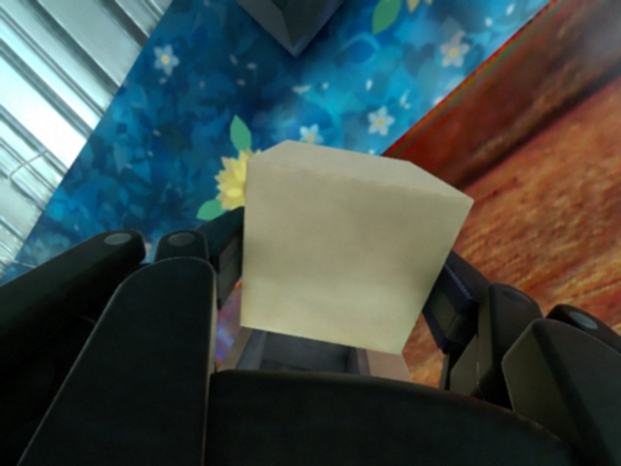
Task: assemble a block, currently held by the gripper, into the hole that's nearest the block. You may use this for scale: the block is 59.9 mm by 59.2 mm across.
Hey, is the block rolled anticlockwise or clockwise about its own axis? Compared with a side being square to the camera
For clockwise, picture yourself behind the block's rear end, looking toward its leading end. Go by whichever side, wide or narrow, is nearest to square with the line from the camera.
anticlockwise
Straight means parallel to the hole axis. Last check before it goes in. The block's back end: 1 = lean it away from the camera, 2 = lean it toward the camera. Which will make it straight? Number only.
1
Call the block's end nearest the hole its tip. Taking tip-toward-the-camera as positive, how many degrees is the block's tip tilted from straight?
-11 degrees
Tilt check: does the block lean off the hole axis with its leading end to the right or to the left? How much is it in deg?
0°
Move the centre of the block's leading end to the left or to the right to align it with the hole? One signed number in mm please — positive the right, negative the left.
0
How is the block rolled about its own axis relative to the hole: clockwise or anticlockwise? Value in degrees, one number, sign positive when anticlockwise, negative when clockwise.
1
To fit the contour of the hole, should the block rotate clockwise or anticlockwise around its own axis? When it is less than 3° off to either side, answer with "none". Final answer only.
none
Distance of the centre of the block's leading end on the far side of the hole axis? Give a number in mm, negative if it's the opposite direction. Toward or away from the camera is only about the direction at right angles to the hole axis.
-11
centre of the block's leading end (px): [322, 289]
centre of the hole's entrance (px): [307, 359]
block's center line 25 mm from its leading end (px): [333, 244]
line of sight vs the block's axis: 51°
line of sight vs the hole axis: 47°
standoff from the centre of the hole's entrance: 52 mm
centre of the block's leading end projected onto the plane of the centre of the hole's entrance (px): [303, 374]
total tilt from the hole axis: 11°
